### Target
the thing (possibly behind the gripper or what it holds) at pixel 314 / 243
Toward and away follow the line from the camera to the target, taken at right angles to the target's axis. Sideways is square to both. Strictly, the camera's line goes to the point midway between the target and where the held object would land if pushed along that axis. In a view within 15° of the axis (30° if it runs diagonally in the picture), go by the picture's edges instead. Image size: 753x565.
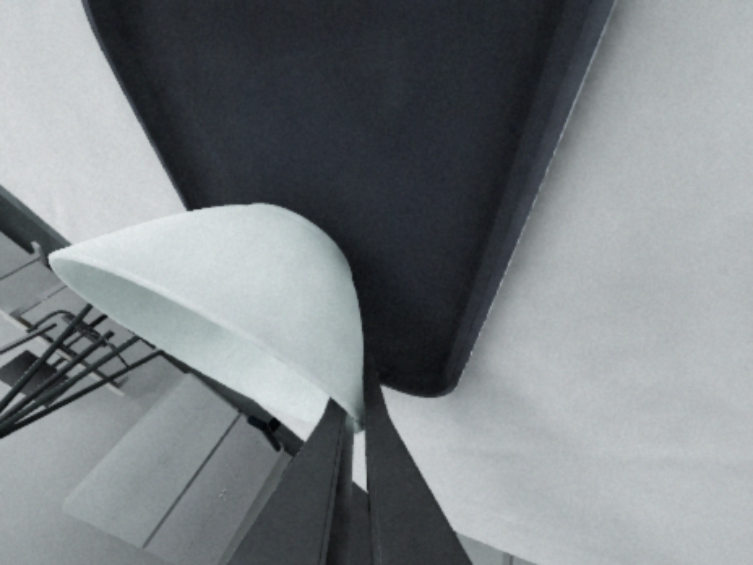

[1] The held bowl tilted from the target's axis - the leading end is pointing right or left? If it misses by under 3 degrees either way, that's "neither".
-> left
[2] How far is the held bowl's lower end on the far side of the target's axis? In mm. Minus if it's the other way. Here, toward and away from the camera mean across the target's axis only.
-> +11.5
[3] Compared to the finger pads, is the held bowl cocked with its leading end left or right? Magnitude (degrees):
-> right, 21 degrees
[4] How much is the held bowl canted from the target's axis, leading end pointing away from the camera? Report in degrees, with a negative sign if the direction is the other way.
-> -6
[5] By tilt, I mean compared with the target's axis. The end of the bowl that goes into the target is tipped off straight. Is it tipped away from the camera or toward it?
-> toward
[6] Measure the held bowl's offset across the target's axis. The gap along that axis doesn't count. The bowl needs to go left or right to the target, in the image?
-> Right
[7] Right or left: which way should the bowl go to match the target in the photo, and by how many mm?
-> Right, 2.2 mm
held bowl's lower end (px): (291, 260)
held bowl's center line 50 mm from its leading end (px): (232, 351)
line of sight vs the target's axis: 47 degrees
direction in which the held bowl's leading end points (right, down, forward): [0.39, -0.80, 0.45]
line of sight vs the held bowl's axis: 59 degrees
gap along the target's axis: 6.9 mm
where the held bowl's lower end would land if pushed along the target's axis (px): (299, 251)
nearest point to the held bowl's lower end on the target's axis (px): (306, 251)
